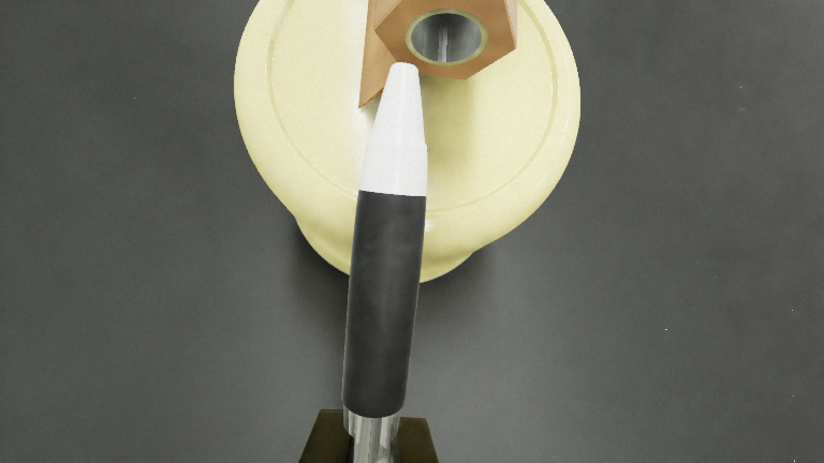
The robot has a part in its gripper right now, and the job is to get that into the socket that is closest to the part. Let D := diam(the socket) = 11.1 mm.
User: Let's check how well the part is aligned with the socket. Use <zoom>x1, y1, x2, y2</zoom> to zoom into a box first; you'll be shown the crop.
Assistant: <zoom>190, 0, 640, 450</zoom>
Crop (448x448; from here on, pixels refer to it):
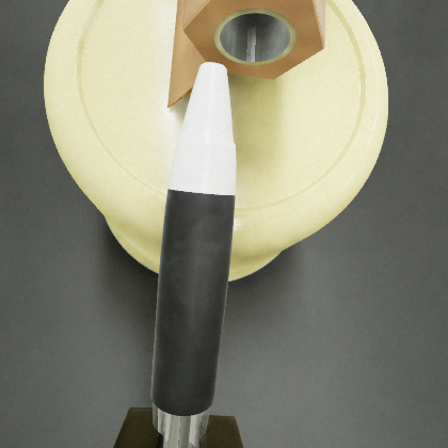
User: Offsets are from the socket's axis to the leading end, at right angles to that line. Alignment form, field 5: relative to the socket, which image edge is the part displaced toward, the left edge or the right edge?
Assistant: Left edge
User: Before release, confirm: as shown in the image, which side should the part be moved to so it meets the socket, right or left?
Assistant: Right
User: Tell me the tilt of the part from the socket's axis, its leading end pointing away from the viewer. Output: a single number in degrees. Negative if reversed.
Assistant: -18
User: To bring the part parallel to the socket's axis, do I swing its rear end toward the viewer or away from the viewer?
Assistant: Toward
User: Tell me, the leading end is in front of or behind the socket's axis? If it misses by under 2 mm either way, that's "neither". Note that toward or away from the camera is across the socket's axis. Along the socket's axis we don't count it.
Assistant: In front
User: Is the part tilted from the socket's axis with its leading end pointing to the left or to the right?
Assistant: Right
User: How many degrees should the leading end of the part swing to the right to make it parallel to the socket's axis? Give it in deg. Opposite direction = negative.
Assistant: -2
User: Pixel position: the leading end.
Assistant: (213, 66)
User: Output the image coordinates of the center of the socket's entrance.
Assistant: (254, 39)
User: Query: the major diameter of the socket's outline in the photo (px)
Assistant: 71 px
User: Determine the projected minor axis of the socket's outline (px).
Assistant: 49 px
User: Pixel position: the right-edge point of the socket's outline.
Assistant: (289, 42)
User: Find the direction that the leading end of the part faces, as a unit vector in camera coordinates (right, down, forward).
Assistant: [0.10, -0.99, -0.14]
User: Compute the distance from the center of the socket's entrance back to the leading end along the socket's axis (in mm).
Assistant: 6.9 mm
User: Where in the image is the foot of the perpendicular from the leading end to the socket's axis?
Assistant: (252, 79)
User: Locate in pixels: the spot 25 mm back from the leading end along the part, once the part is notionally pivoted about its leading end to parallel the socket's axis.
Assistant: (201, 232)
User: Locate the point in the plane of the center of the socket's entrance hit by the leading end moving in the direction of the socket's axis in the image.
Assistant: (216, 25)
